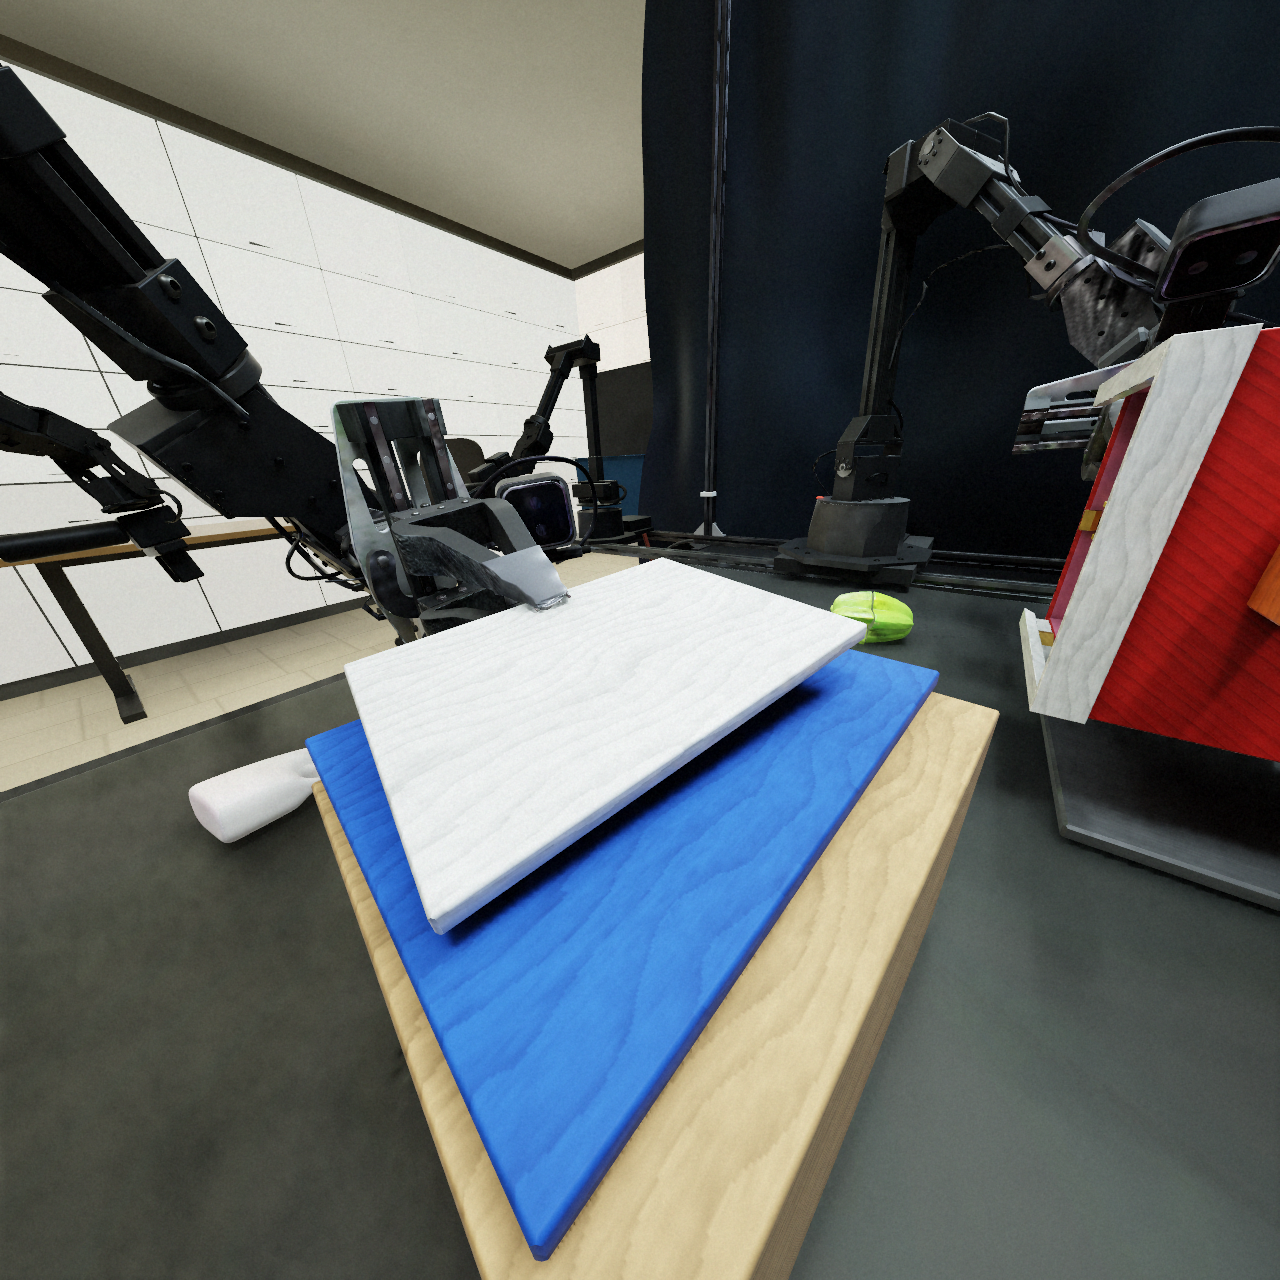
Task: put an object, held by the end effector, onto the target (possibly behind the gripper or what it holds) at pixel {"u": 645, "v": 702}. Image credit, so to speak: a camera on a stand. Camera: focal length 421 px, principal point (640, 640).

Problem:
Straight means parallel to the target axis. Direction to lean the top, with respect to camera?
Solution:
Away from the camera.
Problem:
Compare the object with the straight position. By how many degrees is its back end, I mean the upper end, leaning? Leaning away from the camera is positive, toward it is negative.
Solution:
-7°
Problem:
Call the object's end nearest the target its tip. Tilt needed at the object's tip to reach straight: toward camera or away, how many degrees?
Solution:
Toward, 7°
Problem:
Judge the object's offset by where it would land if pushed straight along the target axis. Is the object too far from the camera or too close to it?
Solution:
Too far from the camera, by 3 mm.
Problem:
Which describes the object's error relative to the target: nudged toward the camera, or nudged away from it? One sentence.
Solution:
It's nudged away from the camera.
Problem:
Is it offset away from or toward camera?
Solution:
Away
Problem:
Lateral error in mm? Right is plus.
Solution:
-11 mm
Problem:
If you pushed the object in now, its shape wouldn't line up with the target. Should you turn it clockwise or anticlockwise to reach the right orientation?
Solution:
Turn it anticlockwise.
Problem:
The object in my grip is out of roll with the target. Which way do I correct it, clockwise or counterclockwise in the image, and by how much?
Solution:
Counterclockwise, by 7°.
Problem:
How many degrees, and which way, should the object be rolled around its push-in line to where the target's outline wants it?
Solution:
7° counterclockwise.
